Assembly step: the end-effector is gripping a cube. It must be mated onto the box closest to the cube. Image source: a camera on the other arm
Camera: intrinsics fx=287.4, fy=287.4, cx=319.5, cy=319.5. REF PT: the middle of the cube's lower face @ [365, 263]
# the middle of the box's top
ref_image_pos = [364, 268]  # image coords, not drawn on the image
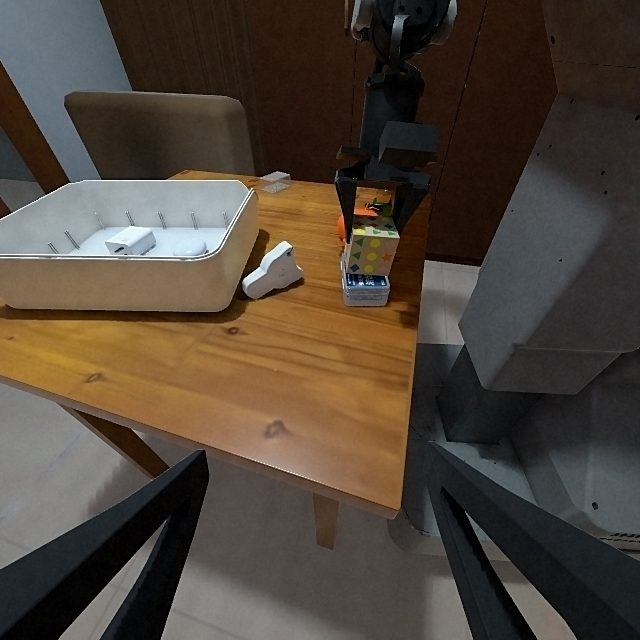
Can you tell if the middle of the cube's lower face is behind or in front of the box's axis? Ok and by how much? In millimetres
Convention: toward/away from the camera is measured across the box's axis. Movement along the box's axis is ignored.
Hard to tell from this view: somewhere between 5.0 mm in front and 6.0 mm behind. A closer look or another angle would help.
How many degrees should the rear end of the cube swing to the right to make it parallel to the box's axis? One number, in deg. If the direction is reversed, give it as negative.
-5
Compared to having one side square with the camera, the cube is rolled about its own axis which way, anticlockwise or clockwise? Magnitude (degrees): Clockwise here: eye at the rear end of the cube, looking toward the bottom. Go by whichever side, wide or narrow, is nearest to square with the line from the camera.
13° anticlockwise
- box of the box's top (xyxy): [341, 251, 391, 288]
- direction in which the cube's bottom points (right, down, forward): [-0.08, 0.71, 0.70]
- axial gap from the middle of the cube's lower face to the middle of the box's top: 8.4 mm
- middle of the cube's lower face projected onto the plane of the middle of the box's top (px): [364, 268]
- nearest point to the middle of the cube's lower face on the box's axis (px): [364, 263]
